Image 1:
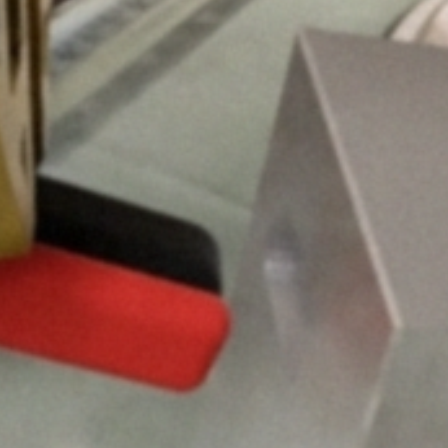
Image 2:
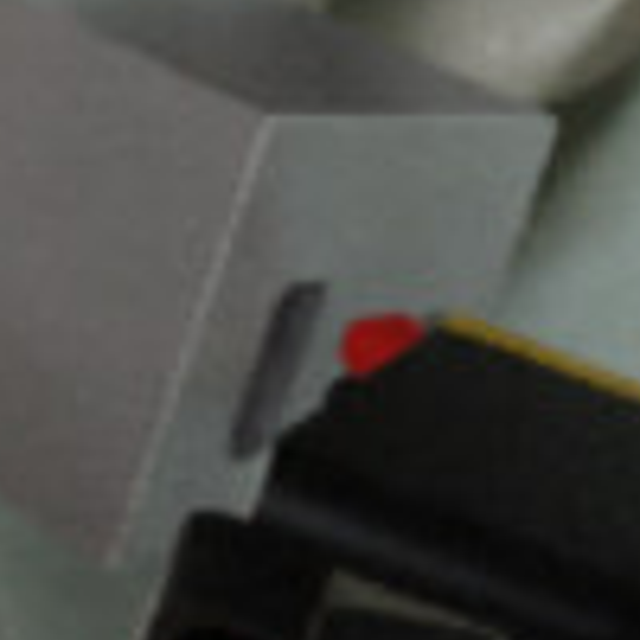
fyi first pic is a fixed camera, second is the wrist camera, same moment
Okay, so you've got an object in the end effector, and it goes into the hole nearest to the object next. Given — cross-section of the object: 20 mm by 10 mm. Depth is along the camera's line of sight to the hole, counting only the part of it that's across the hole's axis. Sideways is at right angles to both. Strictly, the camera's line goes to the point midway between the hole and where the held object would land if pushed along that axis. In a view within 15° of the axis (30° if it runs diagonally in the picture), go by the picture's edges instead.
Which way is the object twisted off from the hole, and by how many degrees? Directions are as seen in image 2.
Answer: Counterclockwise, 6°
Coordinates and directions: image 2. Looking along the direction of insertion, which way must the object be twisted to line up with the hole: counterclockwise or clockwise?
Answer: clockwise
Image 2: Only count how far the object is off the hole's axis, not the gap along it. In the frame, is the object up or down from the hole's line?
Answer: It's up from the line in the frame.
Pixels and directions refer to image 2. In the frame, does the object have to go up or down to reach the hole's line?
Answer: It has to go down in the frame.
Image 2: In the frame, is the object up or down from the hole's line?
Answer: It's up from the line in the frame.
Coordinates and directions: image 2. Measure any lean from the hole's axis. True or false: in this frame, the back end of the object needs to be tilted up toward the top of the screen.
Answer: True
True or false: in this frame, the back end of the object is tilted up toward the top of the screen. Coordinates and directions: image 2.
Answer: False
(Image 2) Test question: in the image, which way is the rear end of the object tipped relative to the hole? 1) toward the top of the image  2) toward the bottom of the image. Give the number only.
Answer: 2
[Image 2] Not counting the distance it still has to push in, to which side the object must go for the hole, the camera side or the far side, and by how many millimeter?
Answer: To the camera side, 1.9 mm.
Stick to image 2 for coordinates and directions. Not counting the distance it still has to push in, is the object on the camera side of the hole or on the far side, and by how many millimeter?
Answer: On the far side, 1.9 mm.
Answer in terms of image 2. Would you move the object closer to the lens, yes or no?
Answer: Yes
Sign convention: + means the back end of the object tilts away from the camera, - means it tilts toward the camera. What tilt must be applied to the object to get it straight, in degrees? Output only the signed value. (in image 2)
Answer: +10
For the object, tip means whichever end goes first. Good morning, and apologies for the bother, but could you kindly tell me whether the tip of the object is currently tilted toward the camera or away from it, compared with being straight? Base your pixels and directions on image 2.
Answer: Away
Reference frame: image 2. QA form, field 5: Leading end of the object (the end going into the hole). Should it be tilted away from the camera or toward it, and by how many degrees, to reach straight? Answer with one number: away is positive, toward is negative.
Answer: -10°
